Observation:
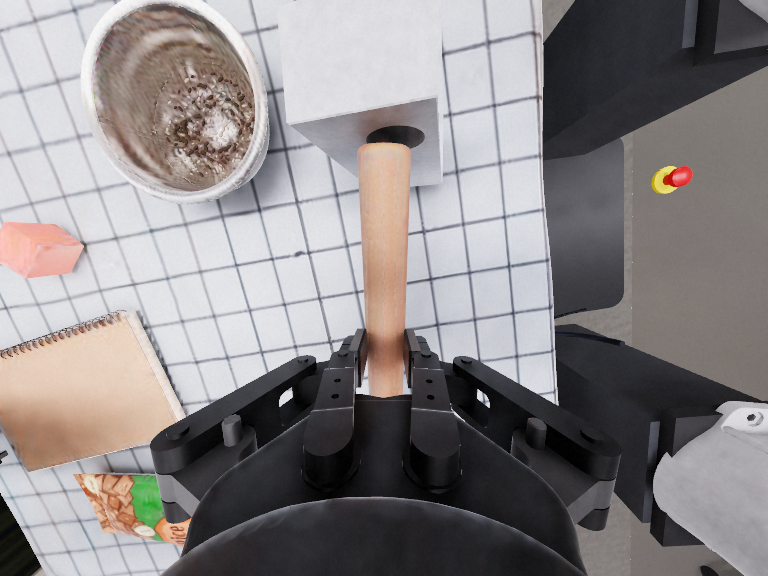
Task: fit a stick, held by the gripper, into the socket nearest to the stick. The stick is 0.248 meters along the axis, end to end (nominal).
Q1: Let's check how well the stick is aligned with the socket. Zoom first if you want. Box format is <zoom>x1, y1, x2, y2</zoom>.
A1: <zoom>280, 30, 550, 300</zoom>
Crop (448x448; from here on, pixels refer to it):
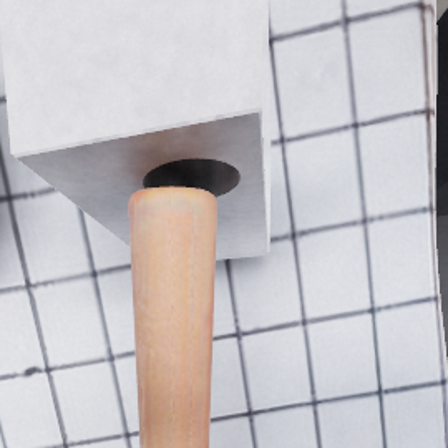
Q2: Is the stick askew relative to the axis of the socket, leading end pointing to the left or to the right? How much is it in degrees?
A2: right, 1°
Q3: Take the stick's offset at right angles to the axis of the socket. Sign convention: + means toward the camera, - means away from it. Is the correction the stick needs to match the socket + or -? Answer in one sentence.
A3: The correction is -.
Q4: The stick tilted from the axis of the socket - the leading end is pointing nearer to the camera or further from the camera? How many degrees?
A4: nearer, 13°
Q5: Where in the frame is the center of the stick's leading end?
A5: (172, 192)
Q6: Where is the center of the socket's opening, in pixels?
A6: (191, 182)
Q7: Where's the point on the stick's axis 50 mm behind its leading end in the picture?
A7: (173, 356)
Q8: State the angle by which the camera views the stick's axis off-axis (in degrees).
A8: 81°
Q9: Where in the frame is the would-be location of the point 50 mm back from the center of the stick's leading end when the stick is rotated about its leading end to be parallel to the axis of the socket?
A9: (175, 359)
